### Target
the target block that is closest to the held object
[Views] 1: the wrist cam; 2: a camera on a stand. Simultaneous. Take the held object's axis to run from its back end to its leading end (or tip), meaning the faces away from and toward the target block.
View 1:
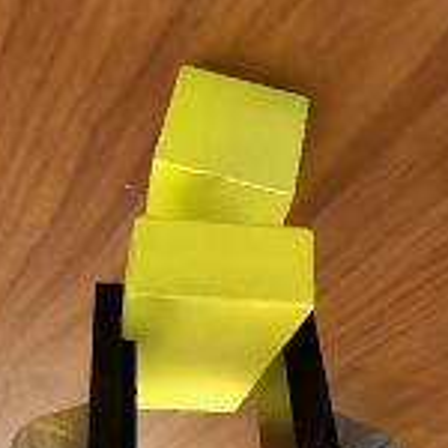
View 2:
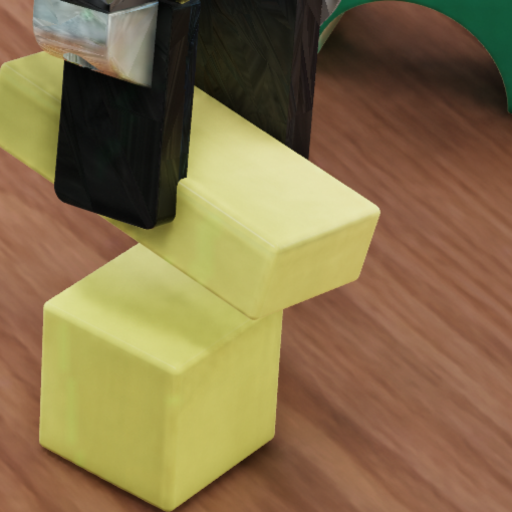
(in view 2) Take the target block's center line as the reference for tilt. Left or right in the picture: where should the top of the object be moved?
Left
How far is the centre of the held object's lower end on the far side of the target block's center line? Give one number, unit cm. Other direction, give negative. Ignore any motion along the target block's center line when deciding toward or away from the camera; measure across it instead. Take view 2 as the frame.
0.0
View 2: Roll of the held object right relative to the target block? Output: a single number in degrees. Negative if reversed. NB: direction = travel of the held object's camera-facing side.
-1
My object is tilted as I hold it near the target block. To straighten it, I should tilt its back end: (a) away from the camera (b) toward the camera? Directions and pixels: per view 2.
b
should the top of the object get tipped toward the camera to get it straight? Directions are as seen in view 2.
yes
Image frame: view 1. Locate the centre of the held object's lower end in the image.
(196, 295)
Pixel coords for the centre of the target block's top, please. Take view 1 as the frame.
(211, 225)
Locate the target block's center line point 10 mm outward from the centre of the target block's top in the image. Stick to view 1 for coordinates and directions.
(202, 263)
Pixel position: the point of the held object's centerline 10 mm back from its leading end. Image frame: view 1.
(196, 344)
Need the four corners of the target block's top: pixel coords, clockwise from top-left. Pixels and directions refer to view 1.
(151, 161), (297, 198), (262, 280), (138, 249)
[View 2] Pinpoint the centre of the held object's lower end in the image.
(168, 208)
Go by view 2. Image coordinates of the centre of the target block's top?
(164, 298)
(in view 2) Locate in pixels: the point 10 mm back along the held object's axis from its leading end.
(185, 157)
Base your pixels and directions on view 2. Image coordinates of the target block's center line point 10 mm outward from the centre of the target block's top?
(166, 249)
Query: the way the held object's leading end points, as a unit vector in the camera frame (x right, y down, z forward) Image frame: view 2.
[-0.28, 0.83, 0.49]
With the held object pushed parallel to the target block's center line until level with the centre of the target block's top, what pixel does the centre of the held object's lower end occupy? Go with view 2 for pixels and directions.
(164, 298)
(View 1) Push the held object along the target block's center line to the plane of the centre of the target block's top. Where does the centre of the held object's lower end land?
(212, 225)
